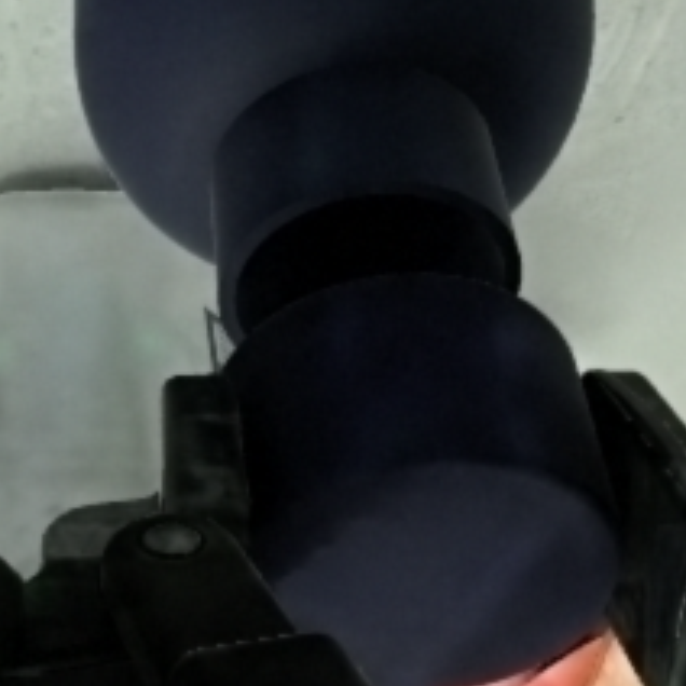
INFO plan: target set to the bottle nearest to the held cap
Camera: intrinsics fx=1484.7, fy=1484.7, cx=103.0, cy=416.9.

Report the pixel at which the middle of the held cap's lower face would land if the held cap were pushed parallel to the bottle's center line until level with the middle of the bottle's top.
[375, 314]

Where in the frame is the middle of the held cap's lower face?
[390, 403]

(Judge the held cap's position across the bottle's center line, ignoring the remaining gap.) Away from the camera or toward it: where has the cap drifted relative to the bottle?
Away from it

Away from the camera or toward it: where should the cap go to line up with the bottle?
Toward it

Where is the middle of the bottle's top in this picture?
[368, 293]

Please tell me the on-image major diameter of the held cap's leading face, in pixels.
370

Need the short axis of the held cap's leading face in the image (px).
245

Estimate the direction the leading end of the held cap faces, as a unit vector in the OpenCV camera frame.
[0.01, -0.74, 0.68]

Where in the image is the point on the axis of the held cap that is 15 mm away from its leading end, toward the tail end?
[406, 502]

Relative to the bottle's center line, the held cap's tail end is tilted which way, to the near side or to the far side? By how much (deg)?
4 degrees to the near side

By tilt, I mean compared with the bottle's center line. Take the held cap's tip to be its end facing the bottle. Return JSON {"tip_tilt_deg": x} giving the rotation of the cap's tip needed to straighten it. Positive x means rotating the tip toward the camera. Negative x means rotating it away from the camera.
{"tip_tilt_deg": 4}

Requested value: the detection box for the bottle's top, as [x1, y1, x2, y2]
[218, 180, 520, 390]
